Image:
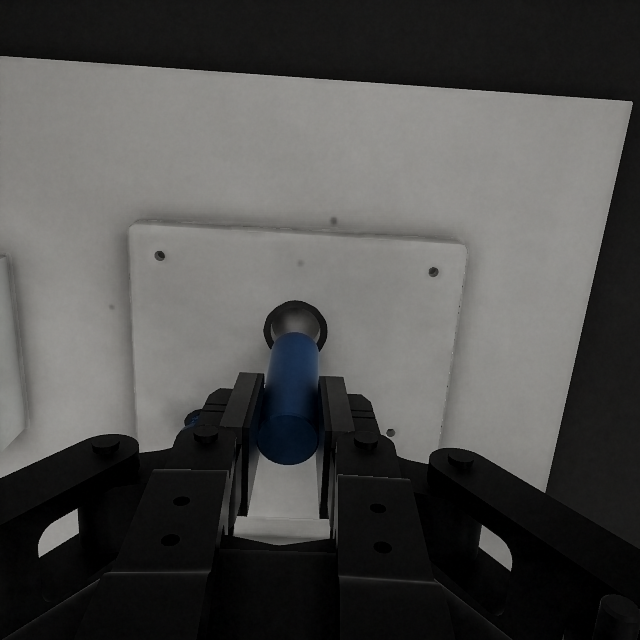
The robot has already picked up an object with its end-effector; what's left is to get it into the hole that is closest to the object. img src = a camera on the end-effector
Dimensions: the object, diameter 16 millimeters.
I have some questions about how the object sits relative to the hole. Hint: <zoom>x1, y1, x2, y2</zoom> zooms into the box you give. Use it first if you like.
<zoom>200, 310, 390, 500</zoom>
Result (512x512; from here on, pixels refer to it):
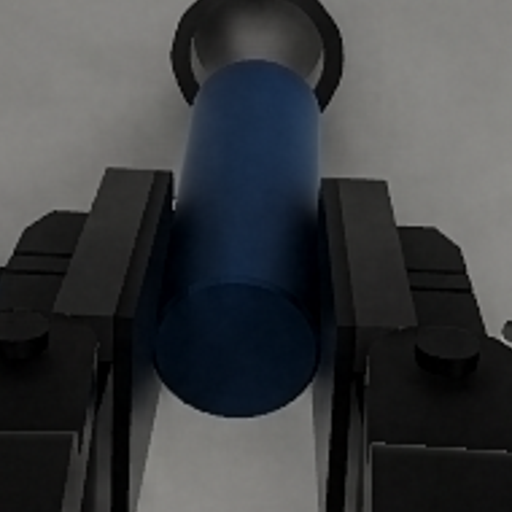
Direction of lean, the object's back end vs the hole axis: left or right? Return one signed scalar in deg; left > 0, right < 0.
1
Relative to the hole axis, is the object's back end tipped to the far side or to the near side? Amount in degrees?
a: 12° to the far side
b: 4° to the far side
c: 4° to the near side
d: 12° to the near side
b
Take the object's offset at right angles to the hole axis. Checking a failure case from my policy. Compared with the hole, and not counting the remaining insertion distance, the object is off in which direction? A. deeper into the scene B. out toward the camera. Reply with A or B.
A
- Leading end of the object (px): (256, 116)
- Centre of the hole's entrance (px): (257, 57)
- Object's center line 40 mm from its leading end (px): (240, 294)
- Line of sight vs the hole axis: 20°
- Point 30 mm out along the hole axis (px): (250, 150)
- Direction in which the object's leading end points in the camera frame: [0.00, -0.39, 0.92]
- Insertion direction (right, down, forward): [-0.02, -0.32, 0.95]
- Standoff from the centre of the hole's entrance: 7 mm
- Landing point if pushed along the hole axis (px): (257, 95)
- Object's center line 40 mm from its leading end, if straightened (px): (246, 268)
